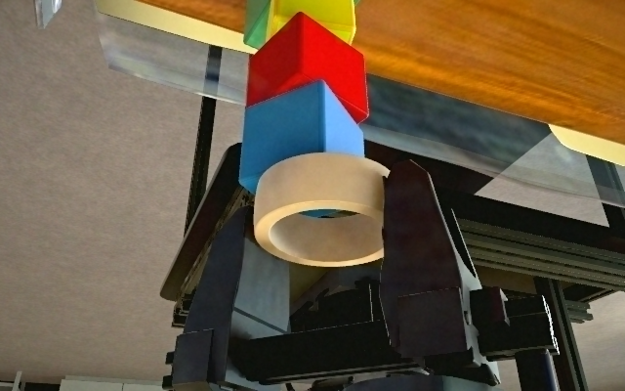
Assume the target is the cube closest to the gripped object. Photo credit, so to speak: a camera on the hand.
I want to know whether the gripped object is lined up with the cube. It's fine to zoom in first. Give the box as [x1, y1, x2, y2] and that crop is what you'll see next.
[140, 0, 420, 280]
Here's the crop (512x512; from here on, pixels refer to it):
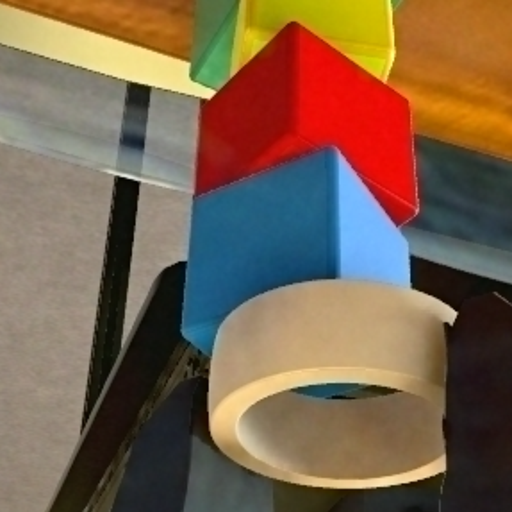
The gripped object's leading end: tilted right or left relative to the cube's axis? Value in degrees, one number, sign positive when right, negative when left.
1
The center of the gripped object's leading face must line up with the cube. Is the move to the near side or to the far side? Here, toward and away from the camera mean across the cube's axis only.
far side
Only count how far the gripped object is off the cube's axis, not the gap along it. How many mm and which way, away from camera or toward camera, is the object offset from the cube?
6.2 mm toward the camera.
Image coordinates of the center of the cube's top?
x=302, y=357
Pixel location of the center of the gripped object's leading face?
x=344, y=351
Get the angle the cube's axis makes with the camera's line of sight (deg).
59°
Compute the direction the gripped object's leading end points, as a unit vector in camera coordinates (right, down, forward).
[0.01, -0.86, 0.51]
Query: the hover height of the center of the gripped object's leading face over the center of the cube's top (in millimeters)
2.7 mm
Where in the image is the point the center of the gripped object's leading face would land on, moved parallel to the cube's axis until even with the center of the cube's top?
x=344, y=336
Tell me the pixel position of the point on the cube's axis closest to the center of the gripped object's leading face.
x=302, y=371
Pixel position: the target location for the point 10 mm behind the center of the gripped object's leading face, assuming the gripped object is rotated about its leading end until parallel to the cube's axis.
x=346, y=407
